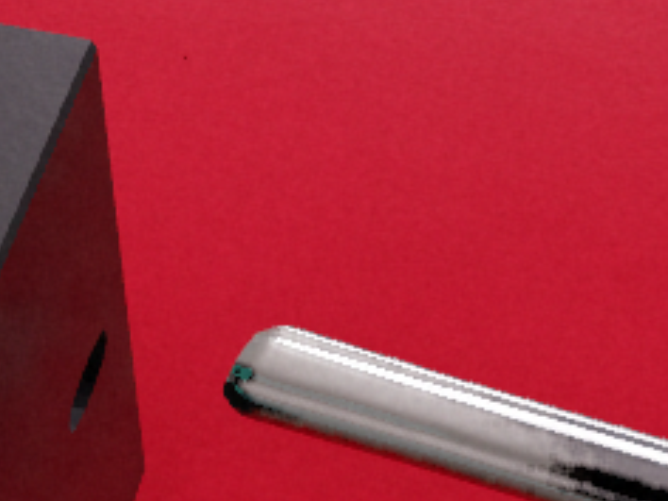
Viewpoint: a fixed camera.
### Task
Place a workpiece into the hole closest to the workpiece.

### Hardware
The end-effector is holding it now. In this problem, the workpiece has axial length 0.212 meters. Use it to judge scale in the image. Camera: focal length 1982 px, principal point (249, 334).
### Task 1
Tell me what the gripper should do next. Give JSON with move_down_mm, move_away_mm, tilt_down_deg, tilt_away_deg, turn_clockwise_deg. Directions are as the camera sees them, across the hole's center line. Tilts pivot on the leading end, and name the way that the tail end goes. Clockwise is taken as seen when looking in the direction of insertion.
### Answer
{"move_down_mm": 4.5, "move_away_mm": 4.2, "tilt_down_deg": -6, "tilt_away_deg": 15, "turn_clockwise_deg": 0}
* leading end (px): (243, 363)
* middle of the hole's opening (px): (88, 380)
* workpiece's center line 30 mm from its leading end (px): (542, 457)
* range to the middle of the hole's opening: 19.2 cm
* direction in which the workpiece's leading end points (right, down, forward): [-0.87, -0.27, 0.42]
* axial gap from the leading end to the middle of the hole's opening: 15.2 mm
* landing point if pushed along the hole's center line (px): (87, 331)
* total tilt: 16.0°
